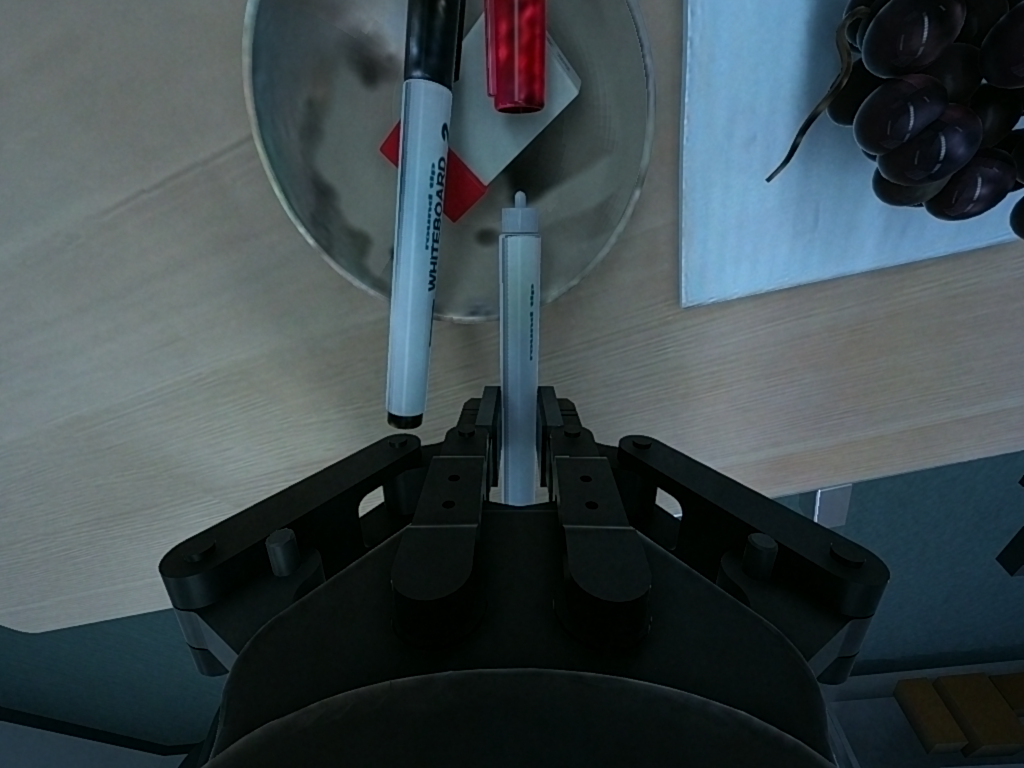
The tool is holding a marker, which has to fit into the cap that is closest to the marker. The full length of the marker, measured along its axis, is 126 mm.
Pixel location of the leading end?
(520, 191)
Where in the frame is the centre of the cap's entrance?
(519, 110)
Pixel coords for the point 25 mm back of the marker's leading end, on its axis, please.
(519, 273)
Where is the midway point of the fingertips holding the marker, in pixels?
(518, 416)
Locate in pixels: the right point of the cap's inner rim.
(541, 109)
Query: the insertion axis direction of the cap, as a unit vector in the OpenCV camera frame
[-0.02, -0.90, -0.43]
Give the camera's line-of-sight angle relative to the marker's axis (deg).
86
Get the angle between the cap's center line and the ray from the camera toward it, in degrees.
82
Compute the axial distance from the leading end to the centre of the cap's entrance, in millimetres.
21.7
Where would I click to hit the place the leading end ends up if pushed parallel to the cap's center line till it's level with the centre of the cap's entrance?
(519, 109)
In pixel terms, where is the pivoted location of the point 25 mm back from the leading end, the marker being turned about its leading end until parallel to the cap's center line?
(520, 272)
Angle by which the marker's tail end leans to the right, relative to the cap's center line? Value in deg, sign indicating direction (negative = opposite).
-1
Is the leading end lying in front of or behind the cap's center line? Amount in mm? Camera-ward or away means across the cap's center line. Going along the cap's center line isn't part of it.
2.2 mm in front
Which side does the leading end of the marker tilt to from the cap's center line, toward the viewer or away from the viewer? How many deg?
5° away
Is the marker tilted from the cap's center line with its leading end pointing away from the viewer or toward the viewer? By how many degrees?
5° away
